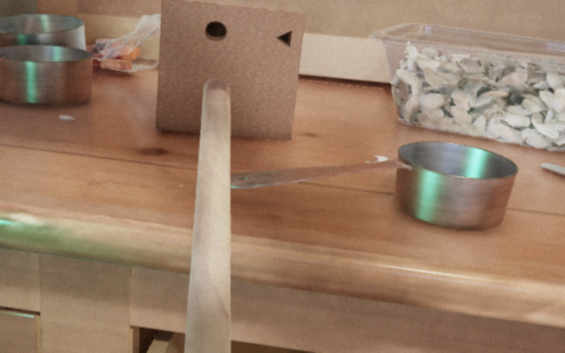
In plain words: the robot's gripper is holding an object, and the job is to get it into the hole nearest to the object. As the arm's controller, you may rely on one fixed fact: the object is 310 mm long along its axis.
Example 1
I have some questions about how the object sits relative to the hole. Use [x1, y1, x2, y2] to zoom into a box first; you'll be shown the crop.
[160, 0, 300, 140]
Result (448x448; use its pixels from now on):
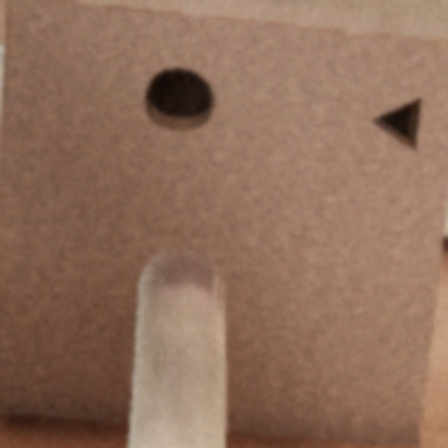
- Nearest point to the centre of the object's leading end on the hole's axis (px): (160, 243)
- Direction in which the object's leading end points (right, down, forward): [-0.06, -0.59, 0.81]
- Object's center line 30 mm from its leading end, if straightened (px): (177, 326)

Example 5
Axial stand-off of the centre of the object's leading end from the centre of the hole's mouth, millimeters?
Unclear from nearly end-on: roughly 111 to 156 mm. A side view would help.
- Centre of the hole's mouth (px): (179, 101)

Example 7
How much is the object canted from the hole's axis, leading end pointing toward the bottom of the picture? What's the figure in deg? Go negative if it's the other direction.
-17
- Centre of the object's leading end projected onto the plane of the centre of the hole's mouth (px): (193, 124)
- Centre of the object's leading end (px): (181, 276)

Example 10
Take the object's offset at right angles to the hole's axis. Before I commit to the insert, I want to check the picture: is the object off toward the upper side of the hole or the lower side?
It's off toward the lower side in the picture.

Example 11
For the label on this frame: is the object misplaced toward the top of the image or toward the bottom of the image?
Bottom
